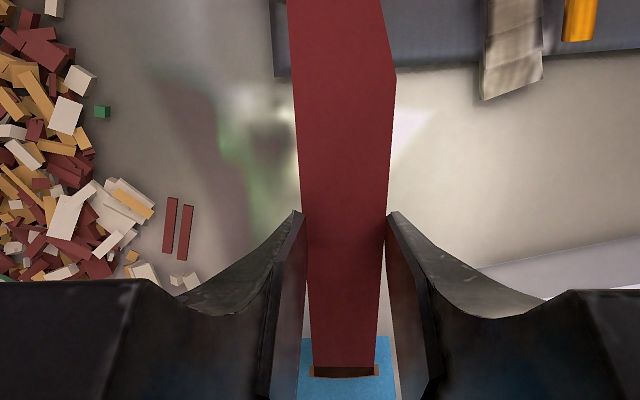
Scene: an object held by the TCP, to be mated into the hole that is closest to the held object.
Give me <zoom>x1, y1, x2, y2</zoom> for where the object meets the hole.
<zoom>160, 130, 430, 400</zoom>
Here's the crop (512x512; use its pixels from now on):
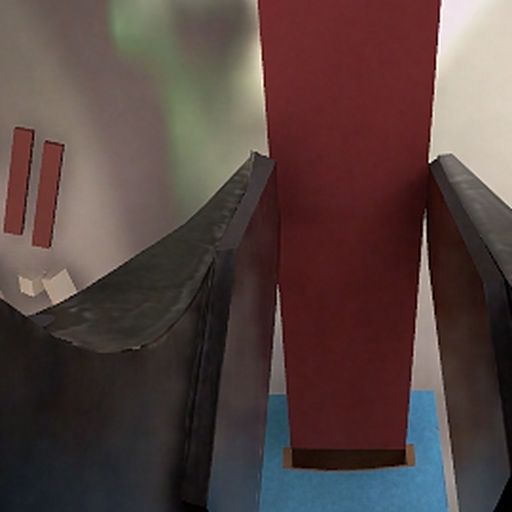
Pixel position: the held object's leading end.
(347, 441)
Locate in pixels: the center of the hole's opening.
(348, 458)
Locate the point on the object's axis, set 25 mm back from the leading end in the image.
(347, 375)
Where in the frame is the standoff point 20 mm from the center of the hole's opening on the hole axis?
(346, 419)
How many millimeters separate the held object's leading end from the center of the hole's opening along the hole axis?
13.0 mm
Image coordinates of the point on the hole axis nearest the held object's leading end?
(347, 433)
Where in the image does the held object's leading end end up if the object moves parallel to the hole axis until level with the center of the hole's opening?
(349, 466)
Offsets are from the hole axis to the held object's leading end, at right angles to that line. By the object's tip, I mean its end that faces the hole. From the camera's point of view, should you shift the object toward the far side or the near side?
The far side
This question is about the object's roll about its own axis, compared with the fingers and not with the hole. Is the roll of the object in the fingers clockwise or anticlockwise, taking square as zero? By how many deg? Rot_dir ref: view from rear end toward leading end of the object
0°
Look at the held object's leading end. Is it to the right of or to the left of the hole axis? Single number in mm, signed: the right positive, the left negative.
0.0
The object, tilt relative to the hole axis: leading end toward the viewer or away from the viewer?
Toward
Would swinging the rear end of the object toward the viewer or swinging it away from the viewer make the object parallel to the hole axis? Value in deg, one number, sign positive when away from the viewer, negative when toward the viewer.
-7
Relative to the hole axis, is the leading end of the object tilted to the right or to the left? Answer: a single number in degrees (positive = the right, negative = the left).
-1
